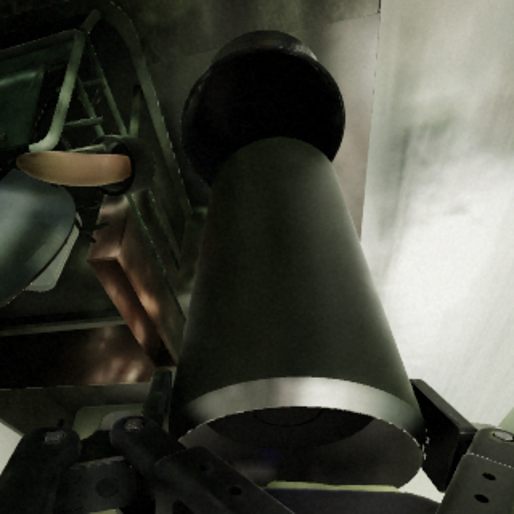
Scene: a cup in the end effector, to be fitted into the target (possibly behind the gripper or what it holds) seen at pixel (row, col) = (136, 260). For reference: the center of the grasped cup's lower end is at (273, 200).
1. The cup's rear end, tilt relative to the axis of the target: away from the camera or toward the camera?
toward
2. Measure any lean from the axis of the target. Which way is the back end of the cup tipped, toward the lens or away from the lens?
Toward the lens
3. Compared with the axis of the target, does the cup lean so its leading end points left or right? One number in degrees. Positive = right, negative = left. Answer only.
-1.2
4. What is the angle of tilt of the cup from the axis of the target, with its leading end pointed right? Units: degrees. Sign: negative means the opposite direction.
-1.2
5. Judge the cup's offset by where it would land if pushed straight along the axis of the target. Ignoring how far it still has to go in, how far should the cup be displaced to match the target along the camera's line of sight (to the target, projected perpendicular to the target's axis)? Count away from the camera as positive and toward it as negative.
-27.5 mm
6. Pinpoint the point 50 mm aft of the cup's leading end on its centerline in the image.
(277, 257)
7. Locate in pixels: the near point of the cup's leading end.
(272, 136)
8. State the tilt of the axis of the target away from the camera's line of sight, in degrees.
31.2 degrees
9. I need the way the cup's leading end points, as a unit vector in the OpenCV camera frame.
[0.06, -0.77, 0.64]
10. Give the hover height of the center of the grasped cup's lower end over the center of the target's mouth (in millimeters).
18.0 mm
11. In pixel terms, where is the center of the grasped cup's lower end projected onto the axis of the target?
(261, 157)
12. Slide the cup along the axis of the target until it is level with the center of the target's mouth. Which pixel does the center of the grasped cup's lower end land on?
(272, 180)
